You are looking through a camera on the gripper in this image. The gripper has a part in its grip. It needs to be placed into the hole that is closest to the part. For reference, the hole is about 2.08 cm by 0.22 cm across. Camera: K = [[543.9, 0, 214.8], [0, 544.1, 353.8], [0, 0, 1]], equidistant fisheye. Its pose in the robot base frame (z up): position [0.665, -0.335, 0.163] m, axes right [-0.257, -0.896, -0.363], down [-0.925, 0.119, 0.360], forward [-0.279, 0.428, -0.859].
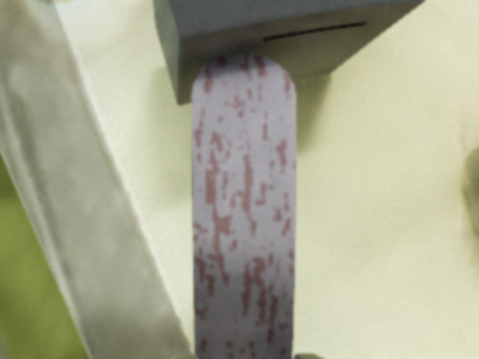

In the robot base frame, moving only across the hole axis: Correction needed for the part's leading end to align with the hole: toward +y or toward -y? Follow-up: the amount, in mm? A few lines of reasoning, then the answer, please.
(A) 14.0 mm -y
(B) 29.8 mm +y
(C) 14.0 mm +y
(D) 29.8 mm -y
Move to the right ≈ 14.3 mm, along [0.00, -0.98, -0.20]
Move further from the camera ≈ -0.1 mm, along [0.00, 0.20, -0.98]
y: 14.3 × -0.98 + -0.1 × 0.2 = -14.0 mm
Answer: A

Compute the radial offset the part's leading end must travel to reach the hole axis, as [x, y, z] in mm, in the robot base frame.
[0.0, -14.1, -2.7]

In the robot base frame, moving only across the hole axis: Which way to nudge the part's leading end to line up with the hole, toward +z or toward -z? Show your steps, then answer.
Move to the right ≈ 14.3 mm, along [0.00, -0.98, -0.20]
Move further from the camera ≈ -0.1 mm, along [0.00, 0.20, -0.98]
z: 14.3 × -0.2 + -0.1 × -0.98 = -2.8 mm
Answer: -z

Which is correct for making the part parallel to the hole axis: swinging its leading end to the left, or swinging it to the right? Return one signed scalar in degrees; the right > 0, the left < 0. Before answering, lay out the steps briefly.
Leading end at x=244, y=54
50 mm back along its center line: x=244, y=309
If it were straight, that would be at x=308, y=302
The difference has a component of 62.5 px to the left
At about 5.04 px/mm, that's 62.5 / 5.04 = 12.4 mm
Its rear end leans asin(12.4 / 50) = 14° that way, so its leading end points to the right
Answer: -14

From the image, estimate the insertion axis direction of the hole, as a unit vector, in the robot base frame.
[1.00, 0.00, 0.00]

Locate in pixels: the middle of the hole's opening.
x=316, y=30

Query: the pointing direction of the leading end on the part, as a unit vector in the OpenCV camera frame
[-0.01, -0.95, -0.30]

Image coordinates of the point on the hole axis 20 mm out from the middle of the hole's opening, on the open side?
x=343, y=129

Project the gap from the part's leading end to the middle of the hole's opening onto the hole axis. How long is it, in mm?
1.2 mm

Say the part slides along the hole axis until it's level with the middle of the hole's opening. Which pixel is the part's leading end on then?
x=242, y=48
